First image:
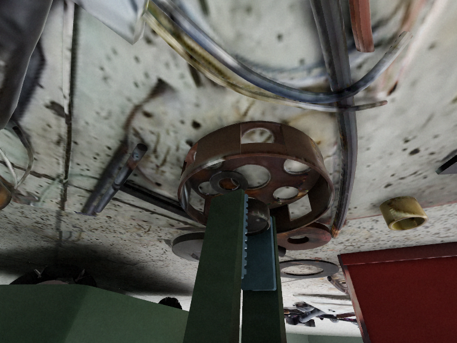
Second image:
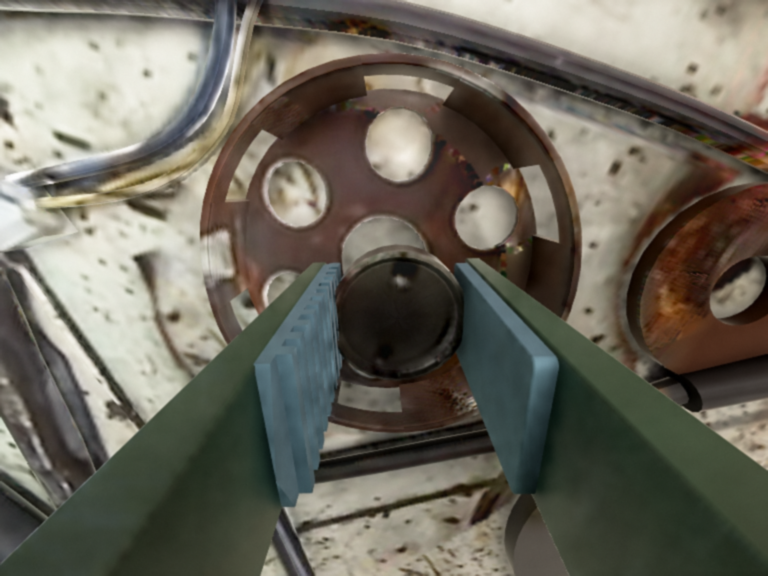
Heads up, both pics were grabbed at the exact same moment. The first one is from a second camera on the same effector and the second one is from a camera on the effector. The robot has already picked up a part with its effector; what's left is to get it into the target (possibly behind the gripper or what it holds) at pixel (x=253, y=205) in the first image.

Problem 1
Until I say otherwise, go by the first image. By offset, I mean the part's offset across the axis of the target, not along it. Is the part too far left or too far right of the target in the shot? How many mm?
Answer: Left, 6 mm

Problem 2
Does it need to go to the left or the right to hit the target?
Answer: right

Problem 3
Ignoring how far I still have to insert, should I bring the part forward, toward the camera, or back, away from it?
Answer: I should bring it forward.
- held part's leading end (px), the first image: [244, 210]
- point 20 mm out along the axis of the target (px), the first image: [254, 234]
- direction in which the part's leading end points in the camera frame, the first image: [0.05, -0.76, 0.65]
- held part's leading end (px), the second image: [396, 304]
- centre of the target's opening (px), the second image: [390, 277]
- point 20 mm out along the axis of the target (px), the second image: [391, 304]
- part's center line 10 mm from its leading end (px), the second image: [397, 319]
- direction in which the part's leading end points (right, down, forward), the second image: [0.01, -0.30, 0.95]
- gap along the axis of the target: 1 mm
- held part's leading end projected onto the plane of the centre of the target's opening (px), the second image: [396, 303]
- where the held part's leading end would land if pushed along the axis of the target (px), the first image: [244, 209]

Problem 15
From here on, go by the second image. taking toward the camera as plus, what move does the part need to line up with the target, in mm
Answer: +7 mm
